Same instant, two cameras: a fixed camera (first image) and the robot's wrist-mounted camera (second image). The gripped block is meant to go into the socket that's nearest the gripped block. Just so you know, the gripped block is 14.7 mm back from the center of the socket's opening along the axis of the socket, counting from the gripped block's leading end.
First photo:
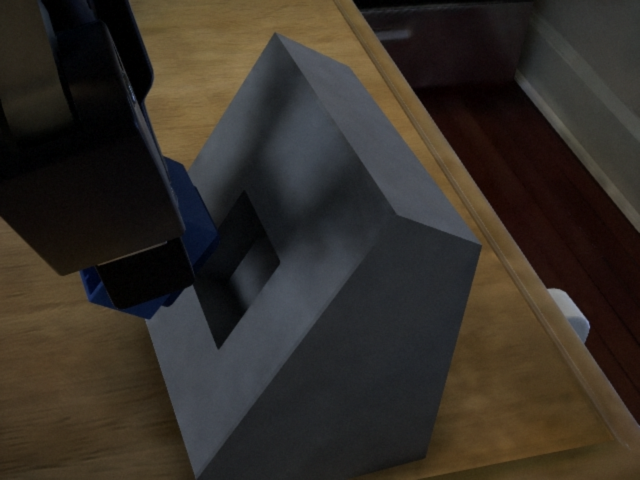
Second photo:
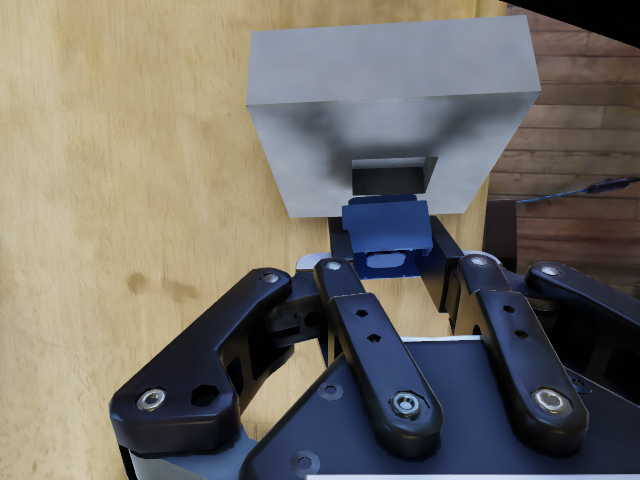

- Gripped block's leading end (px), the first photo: [181, 245]
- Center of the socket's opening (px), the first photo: [231, 268]
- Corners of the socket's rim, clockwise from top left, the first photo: [244, 188], [281, 262], [218, 350], [188, 273]
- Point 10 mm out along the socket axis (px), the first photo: [201, 260]
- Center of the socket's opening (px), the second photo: [391, 178]
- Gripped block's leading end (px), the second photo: [381, 211]
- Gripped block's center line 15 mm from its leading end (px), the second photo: [384, 244]
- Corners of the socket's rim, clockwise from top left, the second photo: [352, 159], [438, 156], [425, 193], [352, 195]
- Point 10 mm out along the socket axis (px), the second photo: [392, 199]
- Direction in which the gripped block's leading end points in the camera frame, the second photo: [-0.02, -0.91, 0.42]
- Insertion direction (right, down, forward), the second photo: [0.00, -0.95, 0.32]
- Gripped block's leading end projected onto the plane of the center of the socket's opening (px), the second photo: [379, 179]
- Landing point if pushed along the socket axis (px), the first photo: [225, 258]
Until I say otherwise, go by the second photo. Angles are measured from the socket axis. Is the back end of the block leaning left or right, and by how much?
Right, 2.6°
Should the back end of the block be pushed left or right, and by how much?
Left, 2.6°
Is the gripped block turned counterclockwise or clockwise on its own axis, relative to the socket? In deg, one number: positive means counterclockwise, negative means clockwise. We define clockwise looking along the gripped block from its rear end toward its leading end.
0.7
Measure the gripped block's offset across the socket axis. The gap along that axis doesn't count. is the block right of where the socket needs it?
no
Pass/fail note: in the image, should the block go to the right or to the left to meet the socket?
To the right
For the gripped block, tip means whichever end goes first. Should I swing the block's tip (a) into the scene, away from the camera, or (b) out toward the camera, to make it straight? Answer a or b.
b
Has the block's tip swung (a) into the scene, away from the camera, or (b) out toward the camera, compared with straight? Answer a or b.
a
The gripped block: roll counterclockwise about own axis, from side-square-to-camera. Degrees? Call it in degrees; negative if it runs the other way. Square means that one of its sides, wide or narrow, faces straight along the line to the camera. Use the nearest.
-4.9
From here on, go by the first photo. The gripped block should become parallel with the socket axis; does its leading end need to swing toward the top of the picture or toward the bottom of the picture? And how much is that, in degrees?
3.8 deg up
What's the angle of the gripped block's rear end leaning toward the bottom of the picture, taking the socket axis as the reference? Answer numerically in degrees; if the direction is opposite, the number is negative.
-3.8
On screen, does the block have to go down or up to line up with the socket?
Down
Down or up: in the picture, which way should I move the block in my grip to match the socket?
down
